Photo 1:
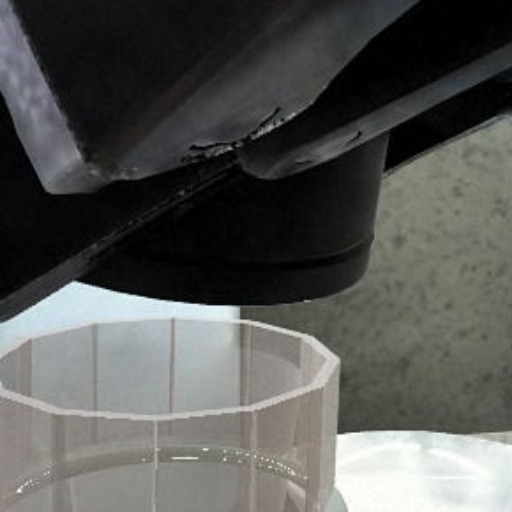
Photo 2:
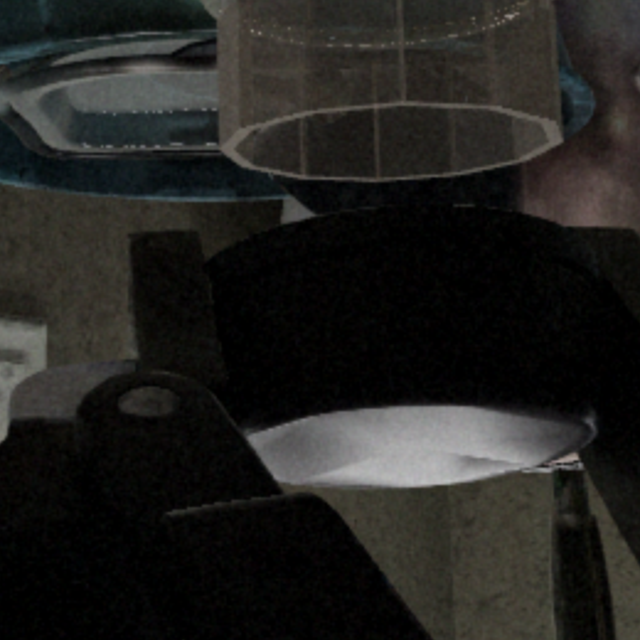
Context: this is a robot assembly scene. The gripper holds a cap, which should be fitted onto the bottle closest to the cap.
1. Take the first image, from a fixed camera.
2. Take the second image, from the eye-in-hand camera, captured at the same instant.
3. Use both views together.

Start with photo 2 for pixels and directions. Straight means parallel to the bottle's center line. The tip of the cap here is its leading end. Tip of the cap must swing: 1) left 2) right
2
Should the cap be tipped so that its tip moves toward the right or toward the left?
Its tip should move toward the right.
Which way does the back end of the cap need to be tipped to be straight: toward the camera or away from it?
The back end needs to be tipped away from the camera.
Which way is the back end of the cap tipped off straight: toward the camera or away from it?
The back end is tipped toward the camera.
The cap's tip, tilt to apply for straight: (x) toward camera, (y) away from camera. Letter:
x
